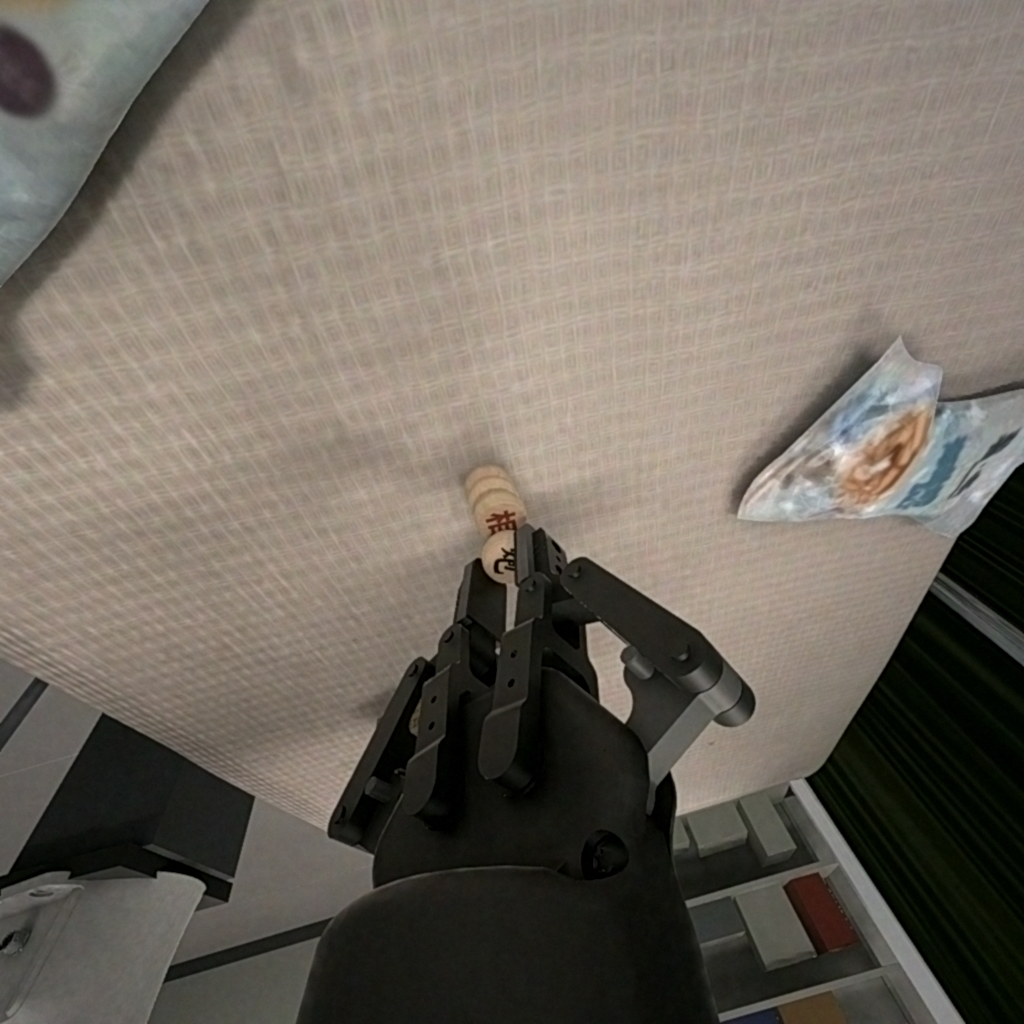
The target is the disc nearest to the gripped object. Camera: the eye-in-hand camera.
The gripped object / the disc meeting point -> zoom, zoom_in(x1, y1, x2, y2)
zoom_in(410, 460, 550, 600)
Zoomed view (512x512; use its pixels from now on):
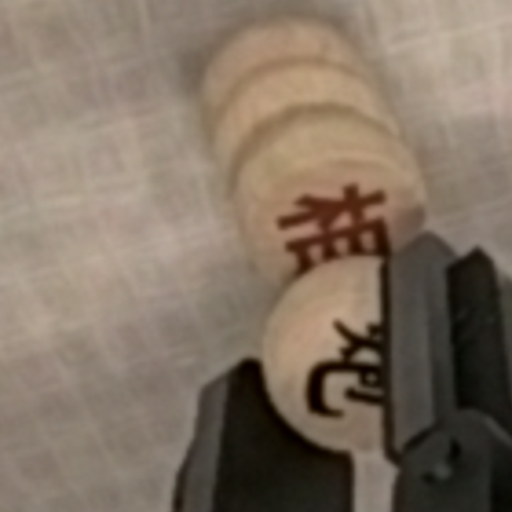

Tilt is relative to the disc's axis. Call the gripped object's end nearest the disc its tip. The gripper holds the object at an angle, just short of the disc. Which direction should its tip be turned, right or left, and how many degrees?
Left, 12 degrees

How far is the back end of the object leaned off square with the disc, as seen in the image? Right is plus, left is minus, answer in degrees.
-12°

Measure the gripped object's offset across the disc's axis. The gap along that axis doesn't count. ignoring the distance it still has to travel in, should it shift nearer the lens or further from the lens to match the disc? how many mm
nearer the lens, 12 mm

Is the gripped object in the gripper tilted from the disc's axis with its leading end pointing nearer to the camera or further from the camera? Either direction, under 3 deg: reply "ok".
further

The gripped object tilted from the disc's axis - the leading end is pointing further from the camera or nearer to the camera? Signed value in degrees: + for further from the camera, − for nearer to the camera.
12

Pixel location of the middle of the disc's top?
(336, 230)

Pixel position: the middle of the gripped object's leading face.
(365, 331)

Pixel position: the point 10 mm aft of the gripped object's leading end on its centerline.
(359, 376)

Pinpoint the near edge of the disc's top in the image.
(318, 159)

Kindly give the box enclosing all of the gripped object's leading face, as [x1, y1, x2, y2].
[274, 252, 457, 406]

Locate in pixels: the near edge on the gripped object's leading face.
(350, 252)

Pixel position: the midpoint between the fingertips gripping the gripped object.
(366, 387)

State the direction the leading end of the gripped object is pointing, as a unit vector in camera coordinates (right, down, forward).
[0.07, -0.47, 0.88]

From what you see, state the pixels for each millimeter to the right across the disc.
7.9

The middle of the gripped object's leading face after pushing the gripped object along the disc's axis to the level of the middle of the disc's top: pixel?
(357, 297)
